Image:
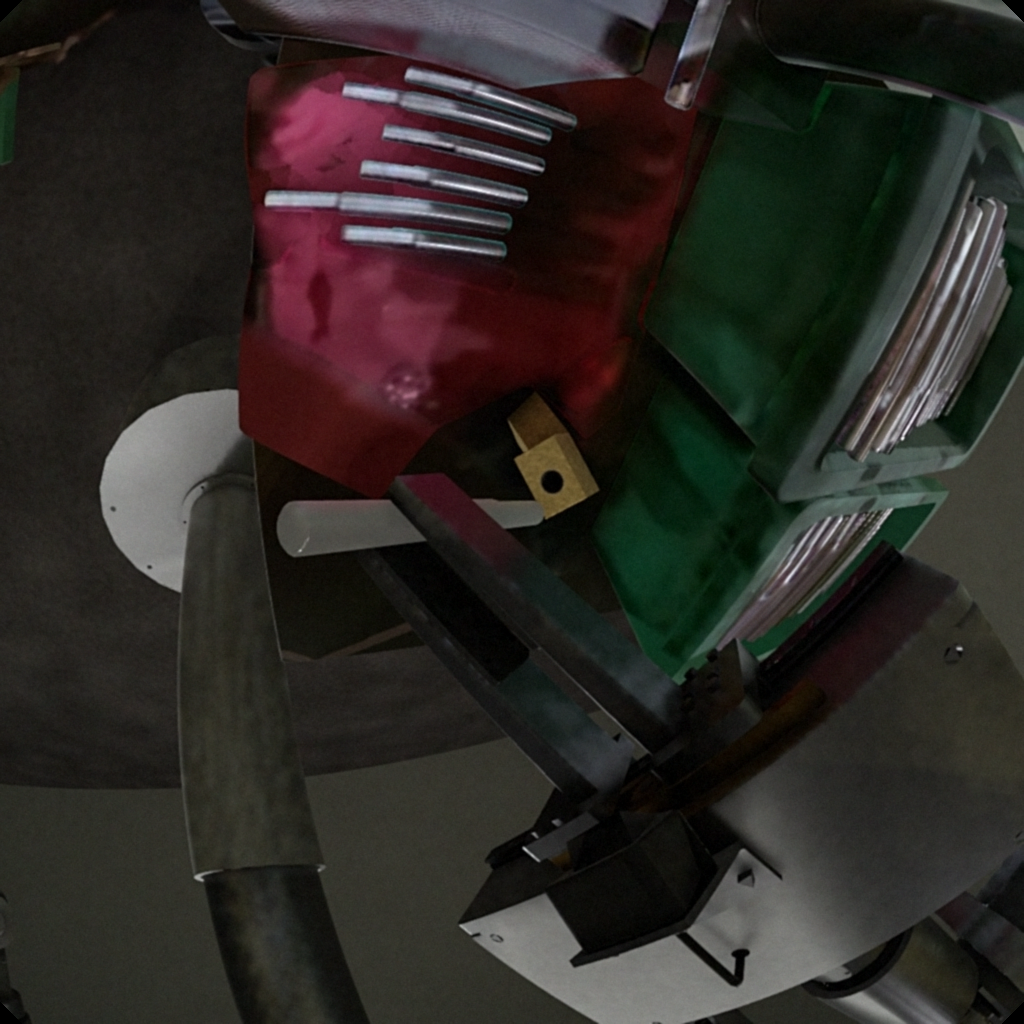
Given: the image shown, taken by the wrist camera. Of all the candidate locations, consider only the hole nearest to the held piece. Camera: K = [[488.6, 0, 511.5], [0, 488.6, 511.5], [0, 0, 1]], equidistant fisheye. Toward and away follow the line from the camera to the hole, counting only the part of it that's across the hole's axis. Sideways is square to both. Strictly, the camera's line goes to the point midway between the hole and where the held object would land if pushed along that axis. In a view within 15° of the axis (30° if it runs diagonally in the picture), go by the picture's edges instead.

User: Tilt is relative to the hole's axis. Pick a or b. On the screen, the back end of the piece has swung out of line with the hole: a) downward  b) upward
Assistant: b
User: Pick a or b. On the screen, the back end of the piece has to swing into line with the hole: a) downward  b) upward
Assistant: a
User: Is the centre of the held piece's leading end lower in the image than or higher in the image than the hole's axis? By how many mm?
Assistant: Lower, 9.4 mm
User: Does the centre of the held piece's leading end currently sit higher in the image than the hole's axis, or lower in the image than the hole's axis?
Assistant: Lower
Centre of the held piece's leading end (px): (534, 512)
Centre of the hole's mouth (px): (552, 482)
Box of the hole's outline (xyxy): [541, 470, 562, 493]
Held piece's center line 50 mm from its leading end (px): (472, 517)
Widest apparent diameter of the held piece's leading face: 24 px
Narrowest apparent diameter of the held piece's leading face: 21 px
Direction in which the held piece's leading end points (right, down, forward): [0.44, -0.03, 0.90]
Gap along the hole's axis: 25.9 mm
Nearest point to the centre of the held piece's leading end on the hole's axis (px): (530, 490)
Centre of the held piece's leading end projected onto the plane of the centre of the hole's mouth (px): (555, 502)
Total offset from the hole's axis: 9.7 mm
